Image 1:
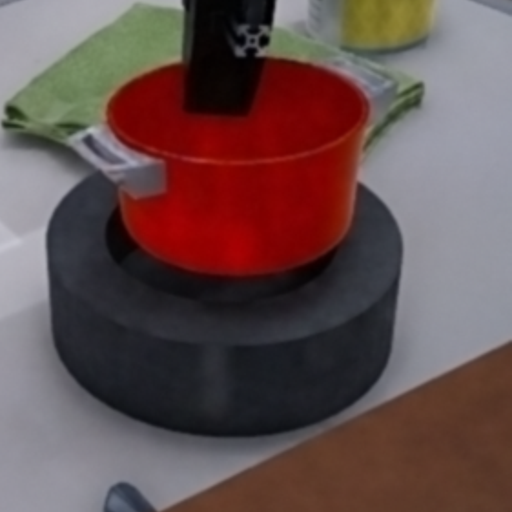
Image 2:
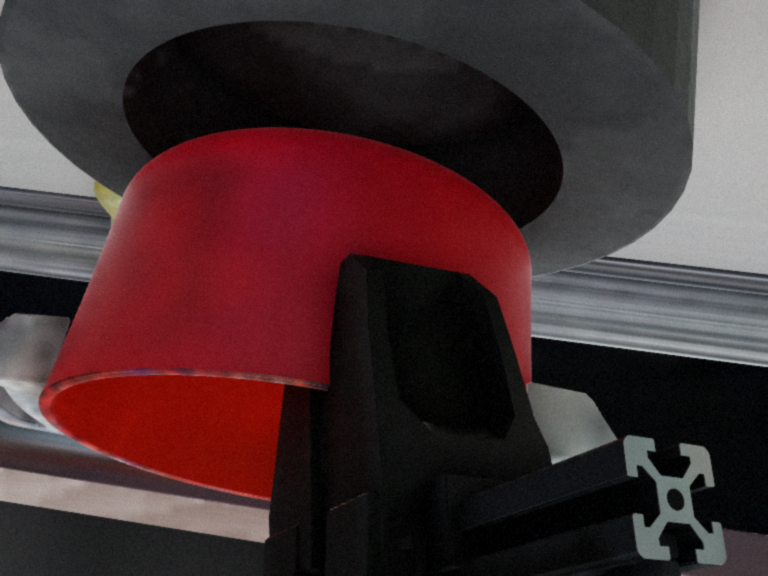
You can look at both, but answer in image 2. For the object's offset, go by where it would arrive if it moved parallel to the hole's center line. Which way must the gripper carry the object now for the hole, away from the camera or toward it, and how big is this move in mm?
Toward the camera, 10.4 mm.
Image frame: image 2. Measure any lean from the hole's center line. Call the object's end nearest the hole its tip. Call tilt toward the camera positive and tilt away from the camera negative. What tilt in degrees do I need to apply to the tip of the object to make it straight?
+4°
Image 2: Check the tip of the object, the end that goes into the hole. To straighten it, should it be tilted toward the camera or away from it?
Toward the camera
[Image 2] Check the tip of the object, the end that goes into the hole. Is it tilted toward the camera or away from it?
Away from it
